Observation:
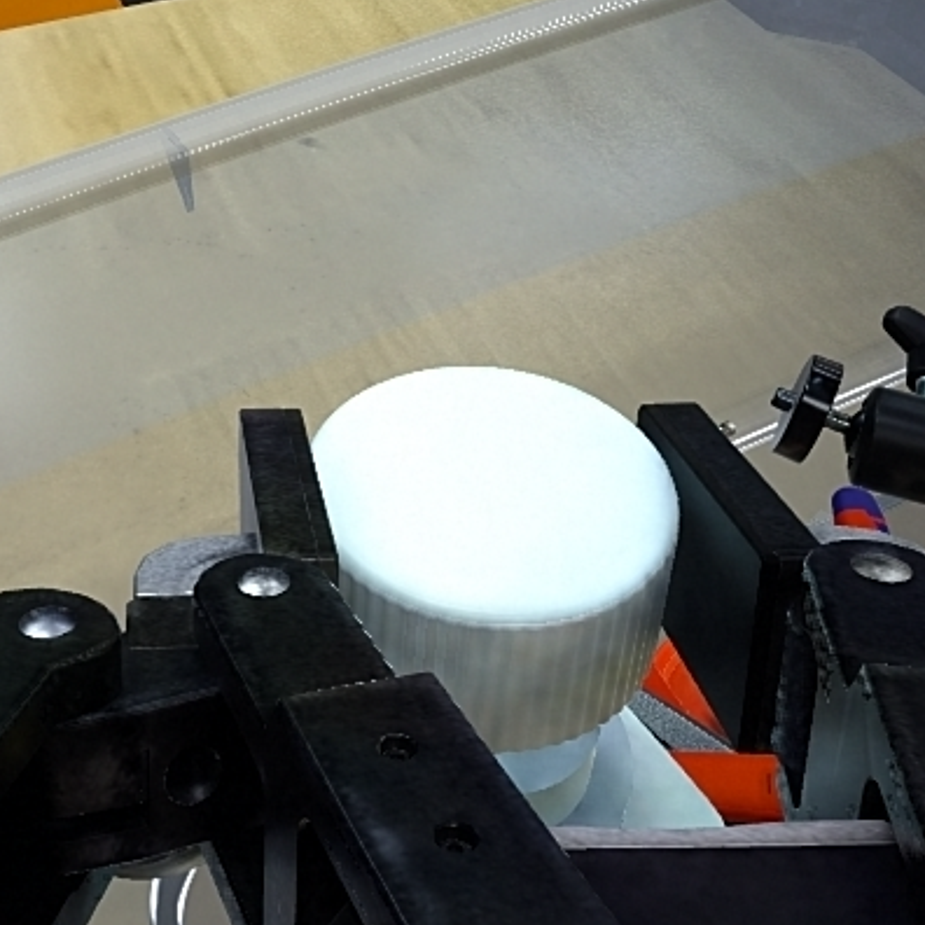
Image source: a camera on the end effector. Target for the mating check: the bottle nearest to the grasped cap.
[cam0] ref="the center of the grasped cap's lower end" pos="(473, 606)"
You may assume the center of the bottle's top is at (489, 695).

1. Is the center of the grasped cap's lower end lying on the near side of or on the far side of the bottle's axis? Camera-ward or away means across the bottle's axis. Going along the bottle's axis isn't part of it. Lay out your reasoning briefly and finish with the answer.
Leading end at (473, 606), bottle at (489, 695)
Gap along the axis ≈ 22.8 mm
Pushed straight on, it lands at (460, 718)
Its miss has a component of 28.2 px to the near side
Scale that way ≈ 6.74 px/mm
Offset = 28.2 / 6.74 = 4.2 mm
Answer: Near side

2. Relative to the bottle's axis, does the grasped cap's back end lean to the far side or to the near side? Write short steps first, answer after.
If it were straight, the grasped cap would be seen about 38° from end-on
It's seen about 42° from end-on
Its back end leans 42 - 38 = 4° to the far side, so its leading end points to the near side
Answer: Far side

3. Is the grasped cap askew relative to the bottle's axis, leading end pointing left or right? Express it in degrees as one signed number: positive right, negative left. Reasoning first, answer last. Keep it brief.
Leading end at (473, 606)
20 mm back along its center line: (486, 480)
If it were straight, that would be at (487, 490)
The difference has a component of 2.6 px left
At about 9.57 px/mm, that's 2.6 / 9.57 = 0.3 mm
Its back end leans asin(0.3 / 20) = 1° that way, so its leading end points right
Answer: 1
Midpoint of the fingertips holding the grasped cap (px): (458, 481)
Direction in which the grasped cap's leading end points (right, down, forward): [0.05, 0.81, 0.59]
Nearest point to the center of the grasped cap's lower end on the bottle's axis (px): (505, 582)
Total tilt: 4 degrees
